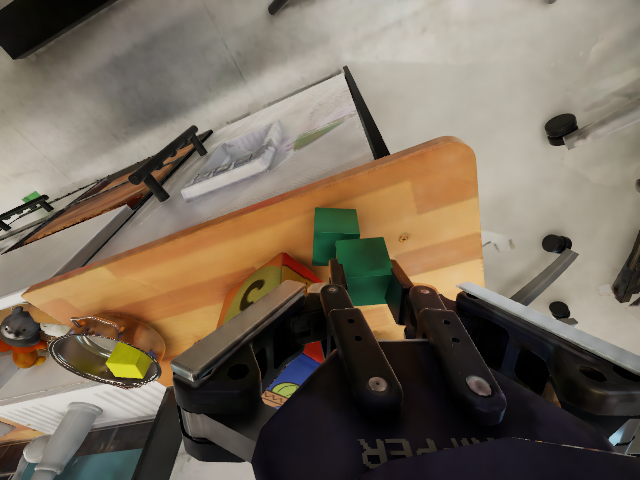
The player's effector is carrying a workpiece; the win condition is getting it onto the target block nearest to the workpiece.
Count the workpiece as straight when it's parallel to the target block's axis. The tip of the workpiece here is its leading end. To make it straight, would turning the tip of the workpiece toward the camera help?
No
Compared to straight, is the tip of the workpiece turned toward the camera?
Yes
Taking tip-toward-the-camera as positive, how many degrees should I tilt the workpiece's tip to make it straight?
-7 degrees
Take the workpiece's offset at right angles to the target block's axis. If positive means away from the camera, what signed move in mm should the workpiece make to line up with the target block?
-2.1 mm
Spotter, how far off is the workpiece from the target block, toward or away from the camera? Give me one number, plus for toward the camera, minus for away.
-2.1 mm
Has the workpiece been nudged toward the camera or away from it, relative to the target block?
Away from it
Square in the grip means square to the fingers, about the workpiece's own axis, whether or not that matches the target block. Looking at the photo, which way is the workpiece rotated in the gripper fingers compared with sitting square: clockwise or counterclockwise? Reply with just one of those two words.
counterclockwise
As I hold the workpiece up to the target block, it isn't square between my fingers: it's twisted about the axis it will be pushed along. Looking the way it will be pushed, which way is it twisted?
Counterclockwise
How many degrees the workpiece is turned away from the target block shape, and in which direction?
7° counterclockwise
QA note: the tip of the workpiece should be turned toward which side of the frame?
Right
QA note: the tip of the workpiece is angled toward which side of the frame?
Left
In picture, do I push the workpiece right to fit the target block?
No
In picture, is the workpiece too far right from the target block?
Yes
